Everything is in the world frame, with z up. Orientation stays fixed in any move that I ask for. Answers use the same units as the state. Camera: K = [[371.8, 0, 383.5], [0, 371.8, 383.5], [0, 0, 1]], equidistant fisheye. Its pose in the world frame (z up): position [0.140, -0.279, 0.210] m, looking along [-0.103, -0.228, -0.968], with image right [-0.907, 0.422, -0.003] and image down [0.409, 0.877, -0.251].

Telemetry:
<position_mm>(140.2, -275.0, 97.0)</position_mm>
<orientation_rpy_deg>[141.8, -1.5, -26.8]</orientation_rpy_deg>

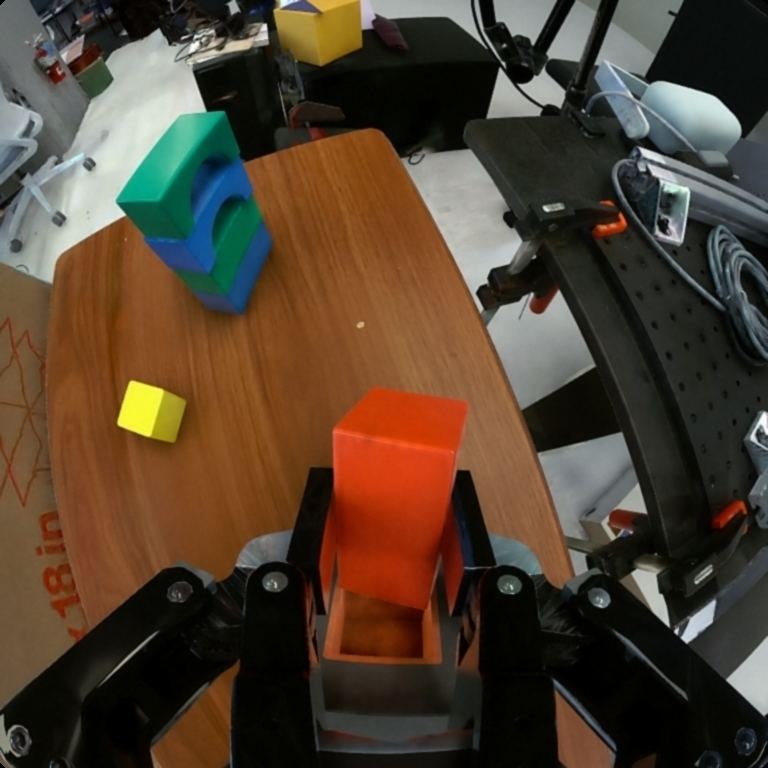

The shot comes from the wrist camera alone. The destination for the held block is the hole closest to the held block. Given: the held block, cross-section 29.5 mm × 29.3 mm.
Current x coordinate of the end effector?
140.2
